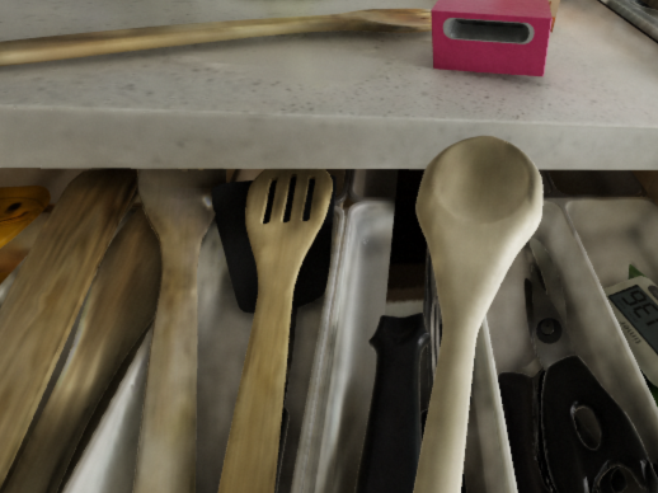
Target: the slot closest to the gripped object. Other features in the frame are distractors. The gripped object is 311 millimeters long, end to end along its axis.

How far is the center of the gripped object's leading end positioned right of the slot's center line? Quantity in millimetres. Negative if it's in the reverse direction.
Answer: +10.5
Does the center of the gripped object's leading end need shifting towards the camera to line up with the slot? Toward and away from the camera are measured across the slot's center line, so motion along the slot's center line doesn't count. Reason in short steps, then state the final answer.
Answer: Leading end at (487, 139), slot at (488, 31)
Gap along the axis ≈ 90.8 mm
Pushed straight in, it lands at (496, 71)
Its miss has a component of 37.8 px away from the camera
Scale that way ≈ 1.4 px/mm
Offset = 37.8 / 1.4 = 27.0 mm
=> yes
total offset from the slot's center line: 29.0 mm
